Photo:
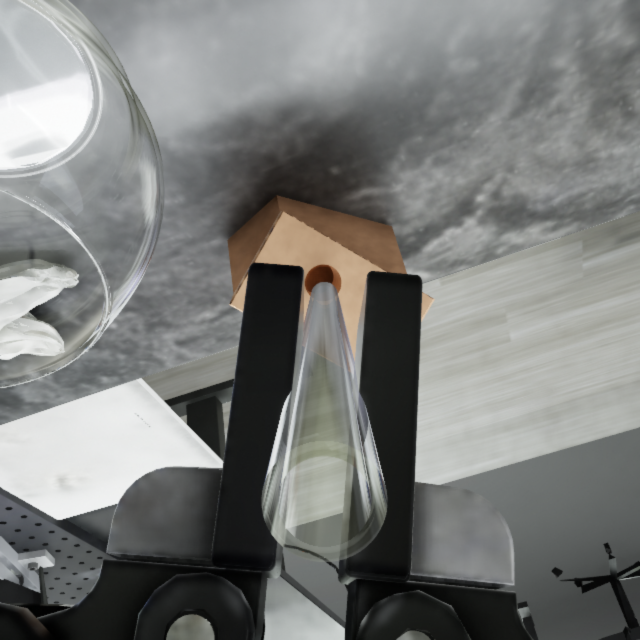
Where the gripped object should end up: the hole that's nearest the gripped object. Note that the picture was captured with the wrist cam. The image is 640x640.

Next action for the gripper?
Swing the gripped object's back end 5° right, pivoting on its leading end. Shift the gripped object 5 mm up in the image. Then guide it straight in.
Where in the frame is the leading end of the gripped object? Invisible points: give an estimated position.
(324, 295)
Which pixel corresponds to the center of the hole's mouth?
(323, 282)
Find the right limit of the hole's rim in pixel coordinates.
(341, 282)
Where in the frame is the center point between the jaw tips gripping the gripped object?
(332, 302)
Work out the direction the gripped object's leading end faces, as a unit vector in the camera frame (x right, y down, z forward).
[0.01, -0.12, 0.99]
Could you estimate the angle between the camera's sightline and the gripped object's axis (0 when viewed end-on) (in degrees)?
5
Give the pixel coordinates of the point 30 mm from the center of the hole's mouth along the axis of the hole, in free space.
(330, 290)
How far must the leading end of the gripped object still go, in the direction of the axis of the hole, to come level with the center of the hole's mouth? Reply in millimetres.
Hard to tell from nearly end-on: probably 0 to 24 mm. A look from the side would settle it.
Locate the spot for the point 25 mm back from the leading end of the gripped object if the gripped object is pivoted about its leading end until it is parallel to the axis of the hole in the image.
(330, 302)
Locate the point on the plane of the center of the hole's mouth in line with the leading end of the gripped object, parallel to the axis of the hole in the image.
(324, 295)
